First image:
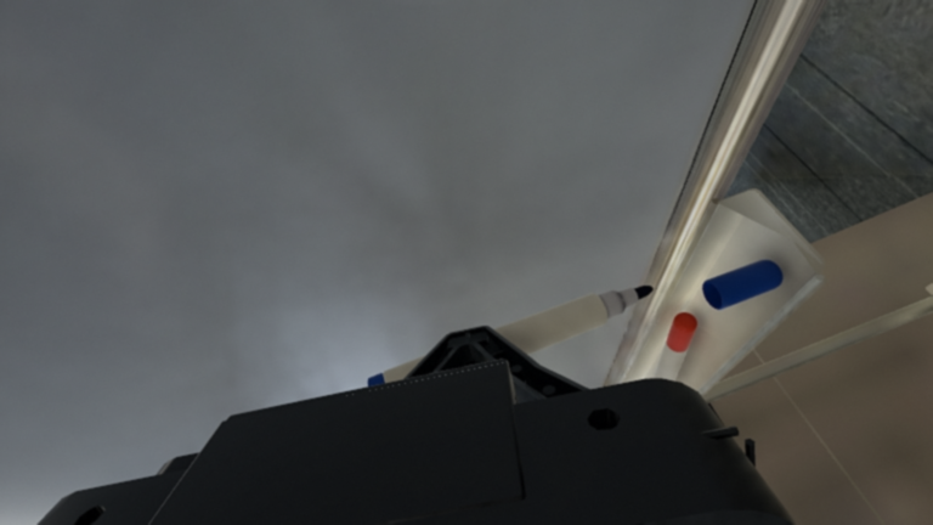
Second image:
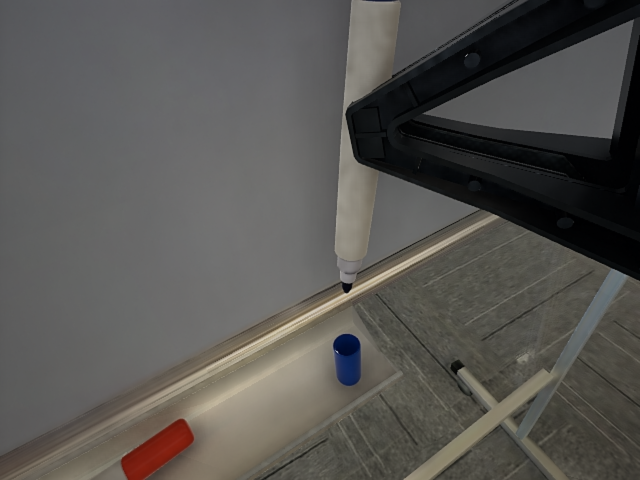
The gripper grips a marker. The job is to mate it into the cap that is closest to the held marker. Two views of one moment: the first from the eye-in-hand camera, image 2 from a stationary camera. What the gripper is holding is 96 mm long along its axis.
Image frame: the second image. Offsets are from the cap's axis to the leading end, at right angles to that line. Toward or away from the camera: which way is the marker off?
Away from the camera
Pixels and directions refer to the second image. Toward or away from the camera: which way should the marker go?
Toward the camera
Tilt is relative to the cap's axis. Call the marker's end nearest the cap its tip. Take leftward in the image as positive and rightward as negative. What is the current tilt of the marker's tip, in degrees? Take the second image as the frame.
6°
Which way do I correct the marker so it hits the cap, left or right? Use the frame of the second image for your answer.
left
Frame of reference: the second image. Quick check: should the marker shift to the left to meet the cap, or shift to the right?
It should shift to the left.
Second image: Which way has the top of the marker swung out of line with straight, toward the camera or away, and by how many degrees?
Away from the camera, 2°
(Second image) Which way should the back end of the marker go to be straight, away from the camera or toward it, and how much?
Toward the camera, 2 degrees.
